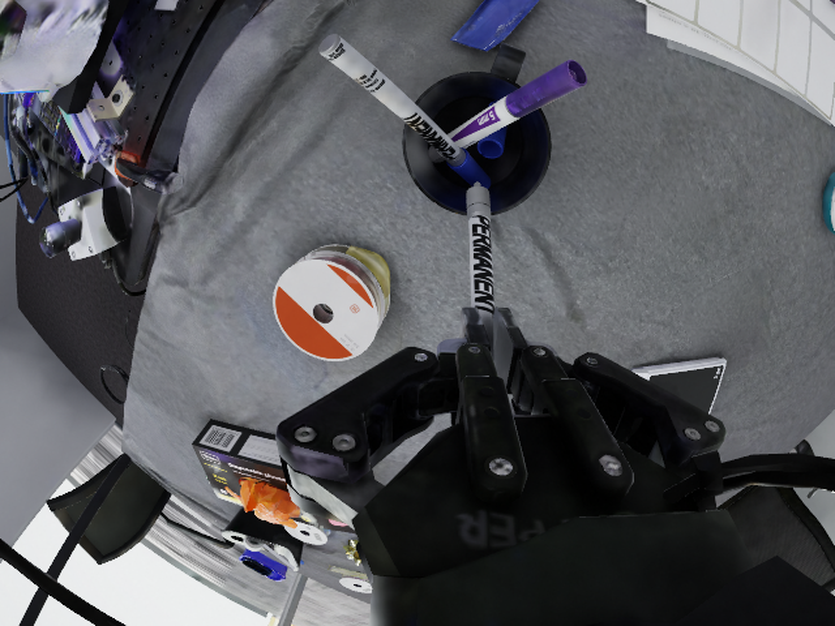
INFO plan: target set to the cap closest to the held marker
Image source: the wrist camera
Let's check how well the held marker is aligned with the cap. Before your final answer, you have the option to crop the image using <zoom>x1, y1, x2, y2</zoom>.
<zoom>420, 100, 570, 250</zoom>
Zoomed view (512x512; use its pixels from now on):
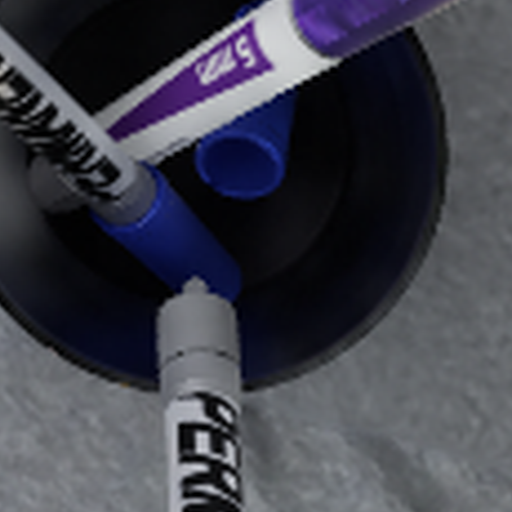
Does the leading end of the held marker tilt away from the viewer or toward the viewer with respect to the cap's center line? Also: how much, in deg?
2° toward
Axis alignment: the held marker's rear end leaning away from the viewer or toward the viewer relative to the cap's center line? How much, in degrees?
2° away
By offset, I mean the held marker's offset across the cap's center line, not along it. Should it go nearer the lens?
No
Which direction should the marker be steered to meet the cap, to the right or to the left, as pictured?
It should be steered to the right.
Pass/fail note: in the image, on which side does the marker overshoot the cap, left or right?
Left
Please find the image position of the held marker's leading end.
(194, 280)
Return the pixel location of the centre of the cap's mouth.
(239, 166)
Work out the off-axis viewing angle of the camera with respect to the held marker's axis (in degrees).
51
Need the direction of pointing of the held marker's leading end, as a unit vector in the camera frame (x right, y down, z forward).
[0.04, -0.94, 0.34]
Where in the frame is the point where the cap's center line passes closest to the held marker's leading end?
(208, 301)
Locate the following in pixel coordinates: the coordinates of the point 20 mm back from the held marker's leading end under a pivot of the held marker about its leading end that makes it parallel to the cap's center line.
(172, 370)
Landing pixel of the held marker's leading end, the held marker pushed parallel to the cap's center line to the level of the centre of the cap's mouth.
(227, 145)
